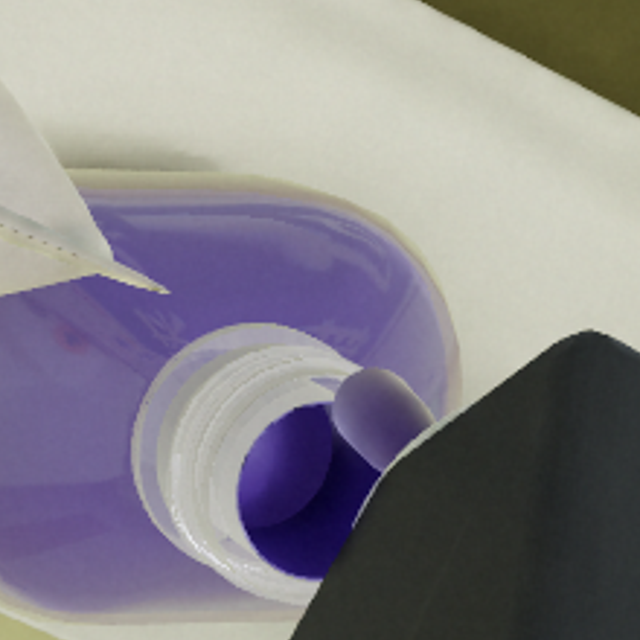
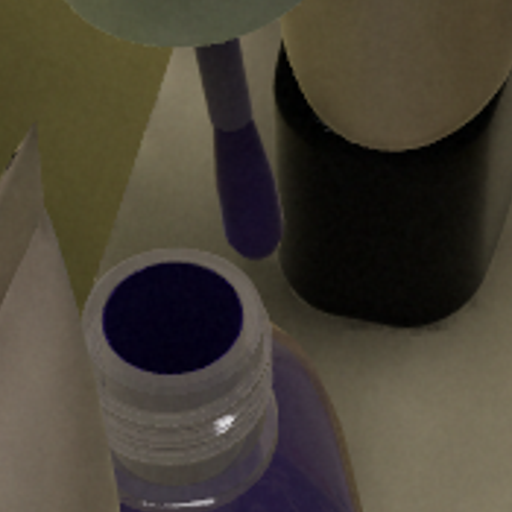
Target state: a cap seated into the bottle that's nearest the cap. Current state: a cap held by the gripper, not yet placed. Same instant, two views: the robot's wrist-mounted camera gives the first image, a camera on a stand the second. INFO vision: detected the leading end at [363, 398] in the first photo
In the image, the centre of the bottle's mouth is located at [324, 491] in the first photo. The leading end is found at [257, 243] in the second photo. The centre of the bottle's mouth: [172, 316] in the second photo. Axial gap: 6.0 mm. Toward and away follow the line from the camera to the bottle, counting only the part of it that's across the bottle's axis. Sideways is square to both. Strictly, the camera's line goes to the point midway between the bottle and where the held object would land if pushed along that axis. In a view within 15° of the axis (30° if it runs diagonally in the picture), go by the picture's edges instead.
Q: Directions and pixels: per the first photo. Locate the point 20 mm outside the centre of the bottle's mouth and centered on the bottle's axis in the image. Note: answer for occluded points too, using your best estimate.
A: [461, 578]
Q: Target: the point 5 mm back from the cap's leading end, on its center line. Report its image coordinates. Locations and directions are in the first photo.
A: [390, 427]
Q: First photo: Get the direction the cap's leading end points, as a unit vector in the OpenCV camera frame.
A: [-0.25, -0.20, 0.95]
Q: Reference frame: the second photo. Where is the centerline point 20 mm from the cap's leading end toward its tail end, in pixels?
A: [214, 32]
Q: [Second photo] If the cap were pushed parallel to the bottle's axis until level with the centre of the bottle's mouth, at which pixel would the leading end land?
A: [259, 299]
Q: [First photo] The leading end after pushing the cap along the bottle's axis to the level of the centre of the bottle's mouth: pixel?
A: [326, 379]
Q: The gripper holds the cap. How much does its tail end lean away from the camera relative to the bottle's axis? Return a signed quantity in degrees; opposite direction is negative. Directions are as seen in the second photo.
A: +2
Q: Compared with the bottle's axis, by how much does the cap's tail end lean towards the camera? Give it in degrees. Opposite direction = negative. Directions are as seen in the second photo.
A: -2
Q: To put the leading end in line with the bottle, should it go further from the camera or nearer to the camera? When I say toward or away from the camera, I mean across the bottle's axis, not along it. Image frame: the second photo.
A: Nearer
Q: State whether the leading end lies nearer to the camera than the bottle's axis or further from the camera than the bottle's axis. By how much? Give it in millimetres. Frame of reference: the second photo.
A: Further, 1 mm
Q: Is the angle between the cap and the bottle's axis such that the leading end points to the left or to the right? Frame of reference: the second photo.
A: Right
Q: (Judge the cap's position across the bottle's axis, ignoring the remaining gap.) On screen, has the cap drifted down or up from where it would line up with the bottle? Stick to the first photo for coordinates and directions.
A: Up
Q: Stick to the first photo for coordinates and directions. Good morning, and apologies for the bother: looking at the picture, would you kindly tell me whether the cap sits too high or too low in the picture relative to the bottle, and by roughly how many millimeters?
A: Too high, by 5 mm
